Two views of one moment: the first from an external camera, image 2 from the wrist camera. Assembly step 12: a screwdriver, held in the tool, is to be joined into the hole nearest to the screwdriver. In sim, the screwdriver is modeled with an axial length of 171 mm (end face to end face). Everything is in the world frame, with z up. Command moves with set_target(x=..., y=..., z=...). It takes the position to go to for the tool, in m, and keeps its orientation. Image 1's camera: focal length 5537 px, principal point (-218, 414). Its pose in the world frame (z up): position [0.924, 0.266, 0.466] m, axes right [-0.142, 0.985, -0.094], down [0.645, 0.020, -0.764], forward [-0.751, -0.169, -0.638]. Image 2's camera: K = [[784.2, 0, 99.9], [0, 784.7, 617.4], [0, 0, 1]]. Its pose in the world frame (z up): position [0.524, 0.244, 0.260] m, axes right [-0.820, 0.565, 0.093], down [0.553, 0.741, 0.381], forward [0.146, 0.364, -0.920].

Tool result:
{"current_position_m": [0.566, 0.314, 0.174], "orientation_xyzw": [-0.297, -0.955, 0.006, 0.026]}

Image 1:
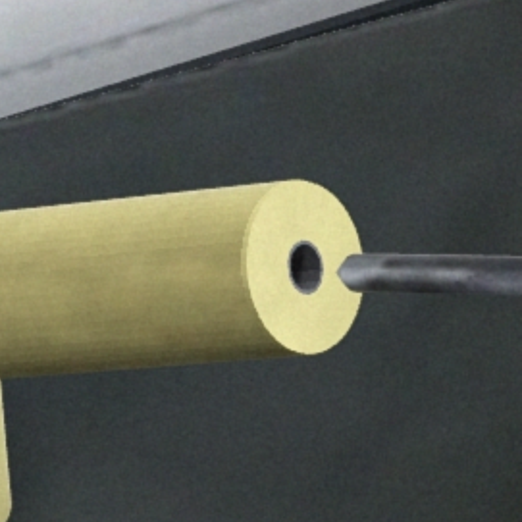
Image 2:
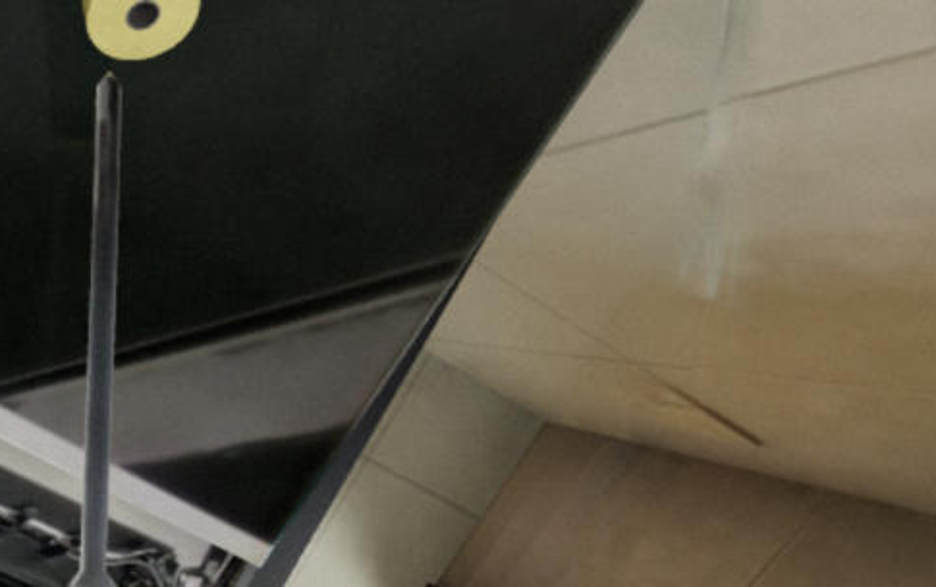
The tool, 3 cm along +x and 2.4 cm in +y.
set_target(x=0.596, y=0.338, z=0.174)
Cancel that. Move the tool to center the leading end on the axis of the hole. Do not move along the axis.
set_target(x=0.561, y=0.318, z=0.171)
